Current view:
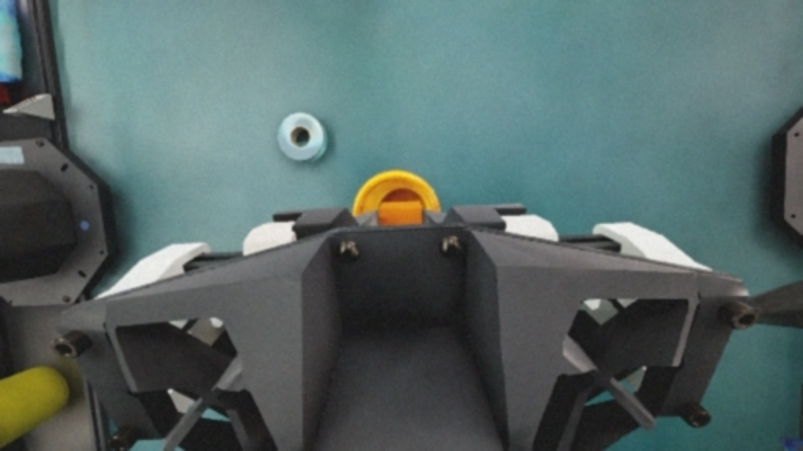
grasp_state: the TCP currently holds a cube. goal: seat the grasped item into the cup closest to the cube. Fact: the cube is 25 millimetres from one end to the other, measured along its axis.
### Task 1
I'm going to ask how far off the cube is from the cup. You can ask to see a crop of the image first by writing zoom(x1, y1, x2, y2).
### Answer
zoom(350, 160, 510, 320)
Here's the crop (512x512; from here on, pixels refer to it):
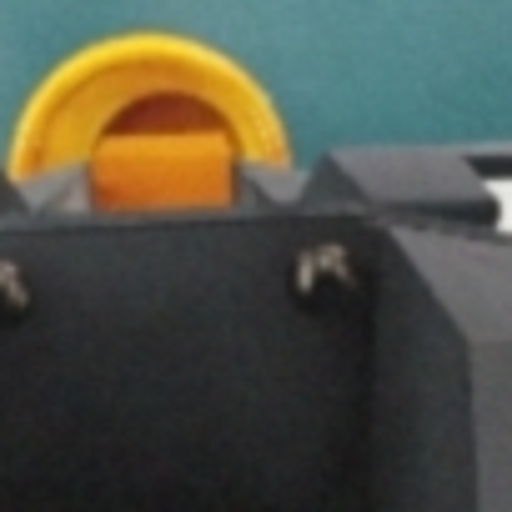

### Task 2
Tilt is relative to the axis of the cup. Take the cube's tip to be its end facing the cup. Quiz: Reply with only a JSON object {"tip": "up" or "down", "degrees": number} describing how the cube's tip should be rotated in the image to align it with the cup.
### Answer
{"tip": "down", "degrees": 8}

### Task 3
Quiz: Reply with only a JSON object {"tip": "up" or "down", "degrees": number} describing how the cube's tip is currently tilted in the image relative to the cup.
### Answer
{"tip": "up", "degrees": 8}
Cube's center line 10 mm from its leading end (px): x=165, y=204
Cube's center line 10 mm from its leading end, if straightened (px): x=161, y=197
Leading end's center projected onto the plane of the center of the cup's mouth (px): x=167, y=193

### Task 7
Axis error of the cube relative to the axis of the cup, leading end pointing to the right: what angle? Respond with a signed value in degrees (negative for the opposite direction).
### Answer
-3
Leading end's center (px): x=165, y=194
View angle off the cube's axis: 11°
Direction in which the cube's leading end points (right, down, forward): [0.02, -0.21, 0.98]
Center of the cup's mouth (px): x=147, y=180

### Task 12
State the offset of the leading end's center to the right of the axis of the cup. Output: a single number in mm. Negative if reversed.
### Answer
4.2
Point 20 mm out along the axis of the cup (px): x=136, y=184

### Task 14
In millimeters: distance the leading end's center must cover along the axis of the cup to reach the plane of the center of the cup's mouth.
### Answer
Can't tell exactly when looking along the axis: probably 0 to 10 mm. A side view would help.
